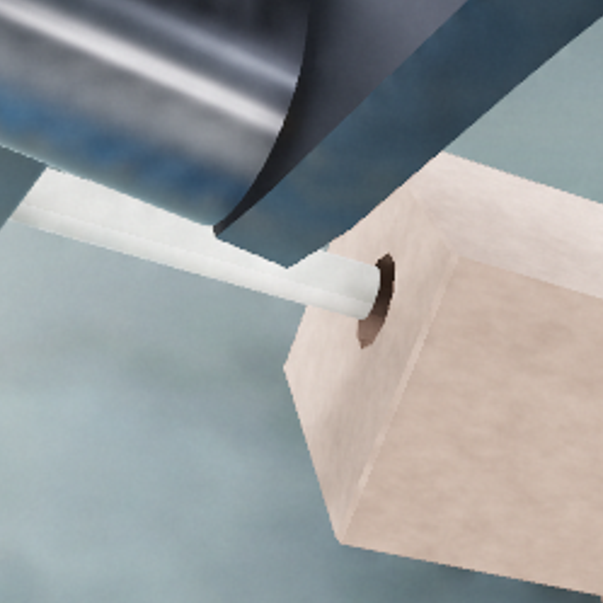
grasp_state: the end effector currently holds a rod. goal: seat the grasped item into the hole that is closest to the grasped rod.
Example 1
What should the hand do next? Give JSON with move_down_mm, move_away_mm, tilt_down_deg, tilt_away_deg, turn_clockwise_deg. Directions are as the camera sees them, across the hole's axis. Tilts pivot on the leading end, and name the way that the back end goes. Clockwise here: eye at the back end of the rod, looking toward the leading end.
{"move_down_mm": 0.5, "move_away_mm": -0.1, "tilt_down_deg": 1, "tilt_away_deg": -1, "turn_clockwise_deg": 0}

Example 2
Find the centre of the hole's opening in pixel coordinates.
(375, 301)

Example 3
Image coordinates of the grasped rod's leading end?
(369, 293)

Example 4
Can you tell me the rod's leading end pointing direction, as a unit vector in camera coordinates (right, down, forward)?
[0.89, 0.24, 0.39]

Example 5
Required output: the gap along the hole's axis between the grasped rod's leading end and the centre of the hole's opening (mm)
0.8

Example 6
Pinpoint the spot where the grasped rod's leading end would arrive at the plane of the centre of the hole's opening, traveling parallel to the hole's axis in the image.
(376, 295)

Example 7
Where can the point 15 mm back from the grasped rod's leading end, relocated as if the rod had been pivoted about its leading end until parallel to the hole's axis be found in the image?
(219, 251)
